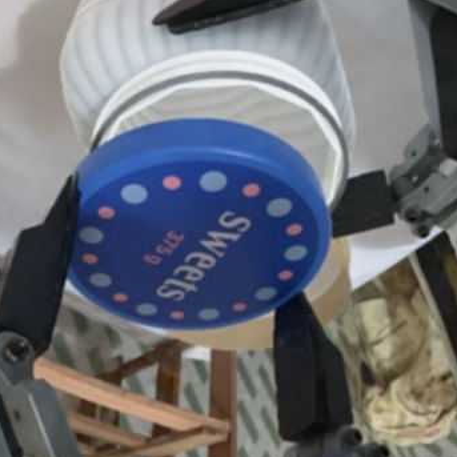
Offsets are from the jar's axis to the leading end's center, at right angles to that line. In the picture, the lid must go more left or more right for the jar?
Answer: More right
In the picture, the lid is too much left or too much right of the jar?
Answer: Too much left
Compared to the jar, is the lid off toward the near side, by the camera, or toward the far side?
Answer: Toward the far side, 12.4 mm.
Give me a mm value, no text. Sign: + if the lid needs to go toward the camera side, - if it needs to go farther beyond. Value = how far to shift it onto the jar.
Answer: 12.4
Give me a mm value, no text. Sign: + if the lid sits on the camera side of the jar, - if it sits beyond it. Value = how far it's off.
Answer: -12.4
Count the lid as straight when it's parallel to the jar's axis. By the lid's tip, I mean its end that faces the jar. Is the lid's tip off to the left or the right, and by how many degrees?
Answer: The left, 2.1°
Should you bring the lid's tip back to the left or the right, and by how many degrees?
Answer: The right, 2.1°
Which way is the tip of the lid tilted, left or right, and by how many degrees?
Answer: Left, 2.1 degrees
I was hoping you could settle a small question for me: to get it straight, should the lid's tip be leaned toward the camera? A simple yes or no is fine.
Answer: Yes
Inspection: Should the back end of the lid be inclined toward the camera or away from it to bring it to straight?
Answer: The back end should be inclined 2.9° away from the camera.
